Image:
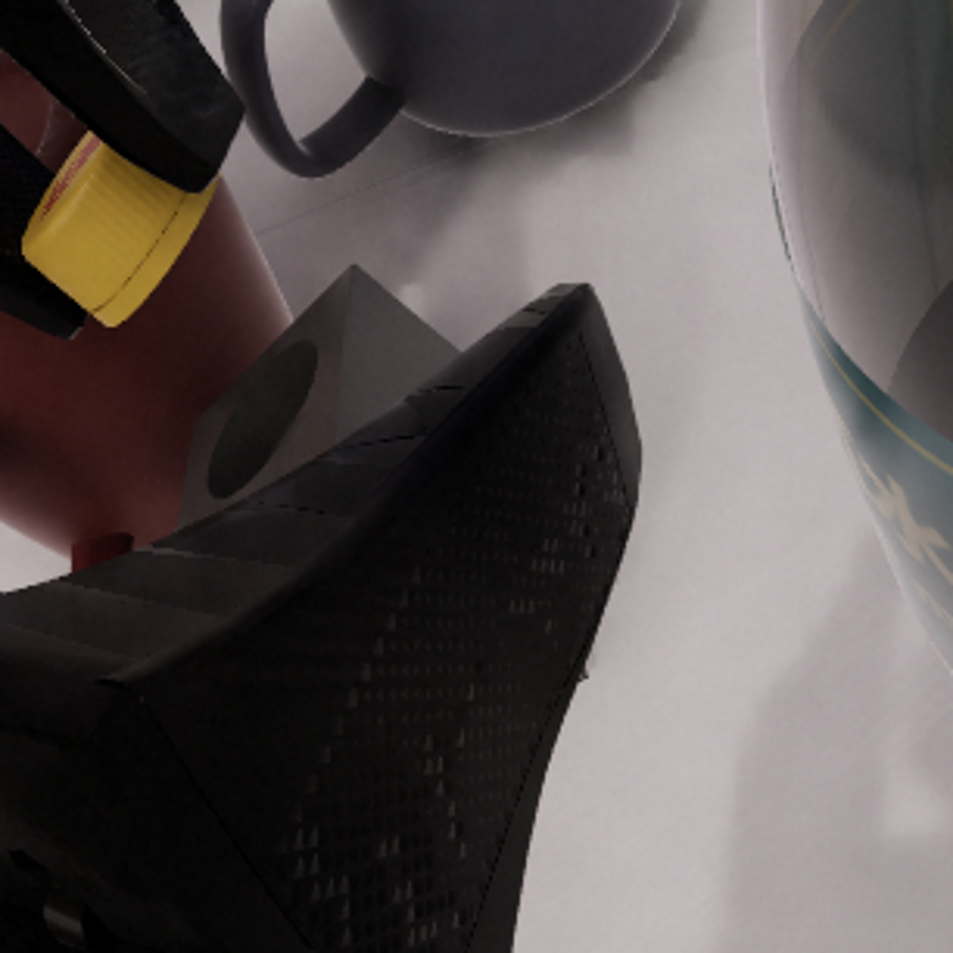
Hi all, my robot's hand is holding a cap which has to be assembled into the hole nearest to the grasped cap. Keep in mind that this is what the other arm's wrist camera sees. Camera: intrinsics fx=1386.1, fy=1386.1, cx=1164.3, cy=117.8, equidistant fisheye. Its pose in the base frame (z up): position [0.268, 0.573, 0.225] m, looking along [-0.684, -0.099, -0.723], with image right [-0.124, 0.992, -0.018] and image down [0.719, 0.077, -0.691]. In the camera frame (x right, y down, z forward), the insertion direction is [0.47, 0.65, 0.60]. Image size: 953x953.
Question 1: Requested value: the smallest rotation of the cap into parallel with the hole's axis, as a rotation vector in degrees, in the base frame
[0, -2, -1]

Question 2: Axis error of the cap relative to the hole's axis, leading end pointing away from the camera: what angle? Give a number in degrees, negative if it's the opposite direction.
1

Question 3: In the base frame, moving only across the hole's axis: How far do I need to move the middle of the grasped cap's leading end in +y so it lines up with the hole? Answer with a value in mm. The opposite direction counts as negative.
-19

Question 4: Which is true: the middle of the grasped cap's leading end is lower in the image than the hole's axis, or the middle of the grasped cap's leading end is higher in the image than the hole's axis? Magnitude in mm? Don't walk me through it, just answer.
higher, 12 mm

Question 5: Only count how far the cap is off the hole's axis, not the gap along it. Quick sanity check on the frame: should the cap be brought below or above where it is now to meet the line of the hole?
Below

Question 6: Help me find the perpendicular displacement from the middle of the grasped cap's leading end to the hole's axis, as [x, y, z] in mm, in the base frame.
[5.0, -19.1, -9.8]

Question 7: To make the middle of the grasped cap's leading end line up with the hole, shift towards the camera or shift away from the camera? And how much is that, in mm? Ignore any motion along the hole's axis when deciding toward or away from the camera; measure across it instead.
away, 18 mm

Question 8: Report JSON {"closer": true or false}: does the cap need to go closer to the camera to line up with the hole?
{"closer": false}

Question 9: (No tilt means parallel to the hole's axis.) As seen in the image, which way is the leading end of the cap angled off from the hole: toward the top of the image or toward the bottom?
top

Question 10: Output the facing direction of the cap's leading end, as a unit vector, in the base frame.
[-0.04, 0.45, -0.89]

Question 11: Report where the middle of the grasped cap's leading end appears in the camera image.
[161, 240]

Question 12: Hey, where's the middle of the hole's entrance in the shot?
[260, 417]

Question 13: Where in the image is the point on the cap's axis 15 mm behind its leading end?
[87, 178]

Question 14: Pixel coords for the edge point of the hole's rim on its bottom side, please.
[210, 495]

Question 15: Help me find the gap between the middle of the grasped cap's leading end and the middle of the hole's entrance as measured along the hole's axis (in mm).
35 mm

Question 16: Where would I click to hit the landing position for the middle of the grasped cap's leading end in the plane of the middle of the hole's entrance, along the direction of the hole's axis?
[329, 379]

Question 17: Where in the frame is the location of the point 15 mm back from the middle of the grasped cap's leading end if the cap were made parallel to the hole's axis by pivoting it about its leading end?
[89, 175]

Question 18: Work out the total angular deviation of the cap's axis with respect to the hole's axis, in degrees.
2°
